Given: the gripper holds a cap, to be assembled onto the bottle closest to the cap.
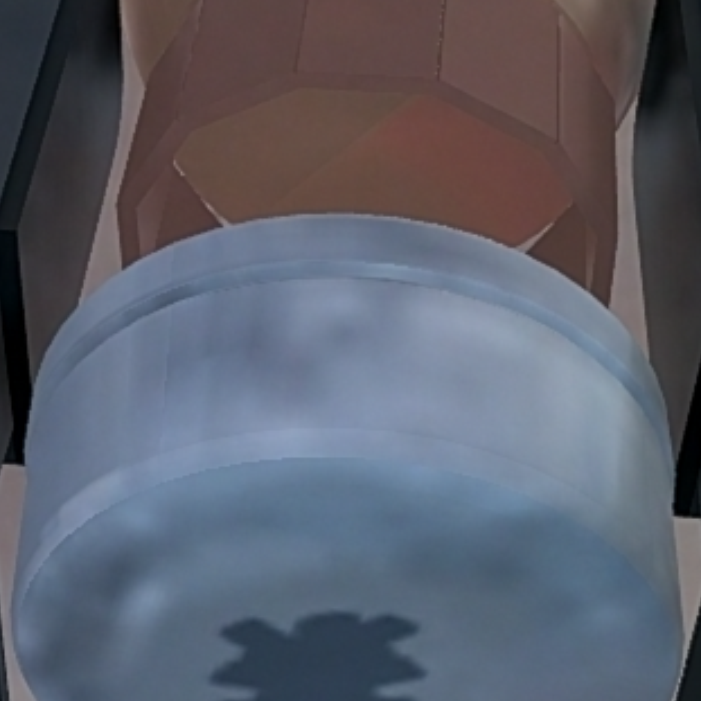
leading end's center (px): (347, 441)
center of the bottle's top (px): (363, 268)
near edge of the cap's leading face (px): (377, 211)
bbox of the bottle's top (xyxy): [114, 72, 616, 435]
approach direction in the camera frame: [0.12, -0.64, 0.76]
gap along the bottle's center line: 13.7 mm
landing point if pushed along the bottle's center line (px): (366, 291)
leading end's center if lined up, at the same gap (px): (344, 417)

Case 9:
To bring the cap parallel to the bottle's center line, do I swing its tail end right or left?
left

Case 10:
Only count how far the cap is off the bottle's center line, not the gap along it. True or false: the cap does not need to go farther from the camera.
True

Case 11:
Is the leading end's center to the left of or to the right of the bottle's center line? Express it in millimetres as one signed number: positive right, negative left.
0.4

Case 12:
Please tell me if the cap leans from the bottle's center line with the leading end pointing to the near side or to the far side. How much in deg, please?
0 degrees
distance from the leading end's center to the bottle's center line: 2.3 mm
